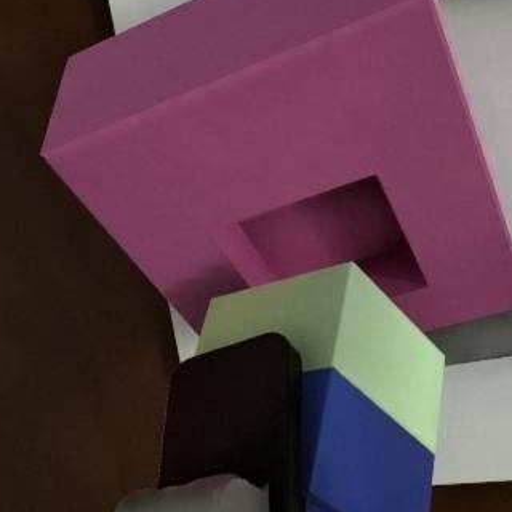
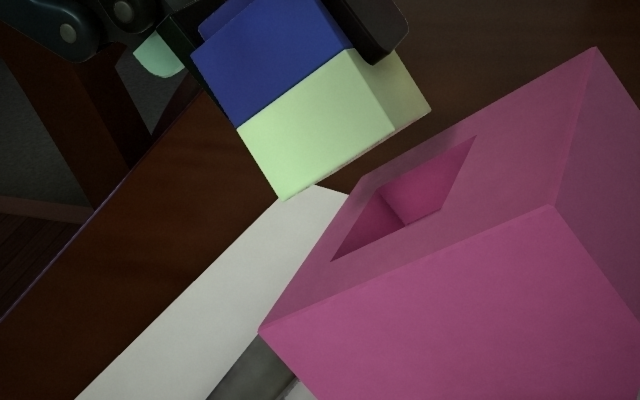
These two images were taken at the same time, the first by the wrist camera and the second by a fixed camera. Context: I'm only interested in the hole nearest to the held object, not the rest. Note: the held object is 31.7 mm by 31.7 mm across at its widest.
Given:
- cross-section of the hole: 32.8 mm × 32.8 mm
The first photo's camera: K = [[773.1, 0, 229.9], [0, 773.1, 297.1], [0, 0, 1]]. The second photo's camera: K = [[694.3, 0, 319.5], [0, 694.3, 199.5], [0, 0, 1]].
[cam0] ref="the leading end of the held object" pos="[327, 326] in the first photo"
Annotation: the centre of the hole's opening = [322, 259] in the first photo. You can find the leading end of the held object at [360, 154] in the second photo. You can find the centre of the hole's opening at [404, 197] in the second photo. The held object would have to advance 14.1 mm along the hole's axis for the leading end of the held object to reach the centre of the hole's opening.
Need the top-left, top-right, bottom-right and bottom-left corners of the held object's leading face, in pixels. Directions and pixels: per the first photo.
[210, 297], [352, 259], [446, 355], [307, 377]

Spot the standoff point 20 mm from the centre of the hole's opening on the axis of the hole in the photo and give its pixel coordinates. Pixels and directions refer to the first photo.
[327, 342]

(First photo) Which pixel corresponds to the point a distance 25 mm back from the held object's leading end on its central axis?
[302, 451]

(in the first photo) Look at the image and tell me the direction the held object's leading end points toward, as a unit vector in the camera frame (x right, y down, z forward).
[0.23, -0.83, 0.51]

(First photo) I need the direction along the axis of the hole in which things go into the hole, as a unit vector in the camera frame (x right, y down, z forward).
[0.03, -0.77, 0.64]

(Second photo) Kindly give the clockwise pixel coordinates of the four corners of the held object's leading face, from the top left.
[281, 203], [395, 130], [432, 110], [333, 173]

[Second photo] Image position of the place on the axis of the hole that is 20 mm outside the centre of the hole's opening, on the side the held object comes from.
[352, 131]

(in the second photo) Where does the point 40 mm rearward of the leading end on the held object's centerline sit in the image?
[269, 9]

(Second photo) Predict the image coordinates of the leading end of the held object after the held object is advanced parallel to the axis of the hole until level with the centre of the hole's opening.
[396, 200]

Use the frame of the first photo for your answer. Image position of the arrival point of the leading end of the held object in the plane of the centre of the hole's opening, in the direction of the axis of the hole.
[323, 270]

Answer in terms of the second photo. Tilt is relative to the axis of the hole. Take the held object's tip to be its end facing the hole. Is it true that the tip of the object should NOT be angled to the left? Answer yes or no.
yes

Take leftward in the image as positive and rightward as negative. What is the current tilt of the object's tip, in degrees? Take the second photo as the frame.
6°

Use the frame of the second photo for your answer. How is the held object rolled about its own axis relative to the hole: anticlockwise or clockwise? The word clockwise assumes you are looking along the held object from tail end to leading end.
Anticlockwise

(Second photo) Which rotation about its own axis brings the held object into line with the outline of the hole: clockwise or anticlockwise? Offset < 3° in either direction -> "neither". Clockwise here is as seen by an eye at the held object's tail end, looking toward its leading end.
Clockwise

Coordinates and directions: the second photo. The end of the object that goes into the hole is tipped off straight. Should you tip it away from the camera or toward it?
away

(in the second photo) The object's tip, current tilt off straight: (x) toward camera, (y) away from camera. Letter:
x

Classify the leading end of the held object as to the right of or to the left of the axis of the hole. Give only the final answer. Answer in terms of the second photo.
Left

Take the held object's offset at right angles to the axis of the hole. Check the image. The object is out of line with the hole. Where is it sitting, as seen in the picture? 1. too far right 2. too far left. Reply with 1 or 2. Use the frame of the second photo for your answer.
2

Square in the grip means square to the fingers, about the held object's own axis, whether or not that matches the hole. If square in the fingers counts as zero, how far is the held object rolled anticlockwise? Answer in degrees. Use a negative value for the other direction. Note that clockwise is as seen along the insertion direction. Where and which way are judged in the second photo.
9

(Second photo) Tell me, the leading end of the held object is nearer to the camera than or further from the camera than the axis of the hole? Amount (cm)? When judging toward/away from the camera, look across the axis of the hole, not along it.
Further, 0.24 cm
